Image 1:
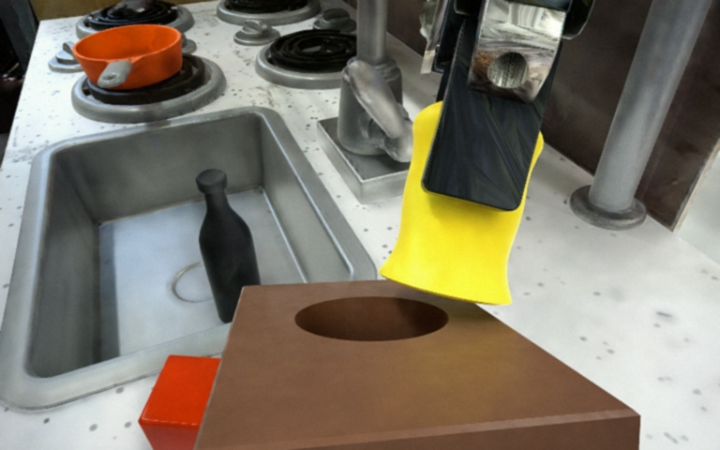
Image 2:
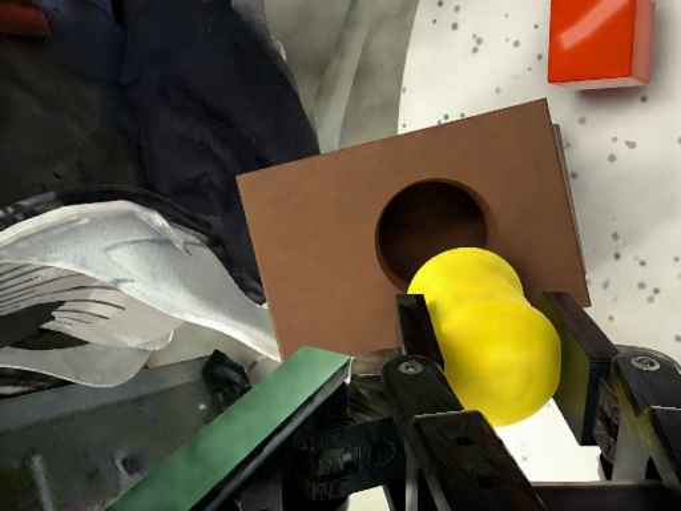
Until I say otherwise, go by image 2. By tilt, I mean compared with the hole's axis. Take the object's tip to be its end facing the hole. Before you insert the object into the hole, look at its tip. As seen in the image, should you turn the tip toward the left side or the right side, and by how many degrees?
The right side, 4.9 degrees
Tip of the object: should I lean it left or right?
Right.
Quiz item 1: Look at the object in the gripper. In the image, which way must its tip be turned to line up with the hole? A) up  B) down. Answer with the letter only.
B
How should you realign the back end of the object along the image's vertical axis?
Tilt it up
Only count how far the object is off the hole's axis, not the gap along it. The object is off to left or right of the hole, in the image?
Right
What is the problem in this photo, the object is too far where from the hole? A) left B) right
B
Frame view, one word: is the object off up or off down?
down
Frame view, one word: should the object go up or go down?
up
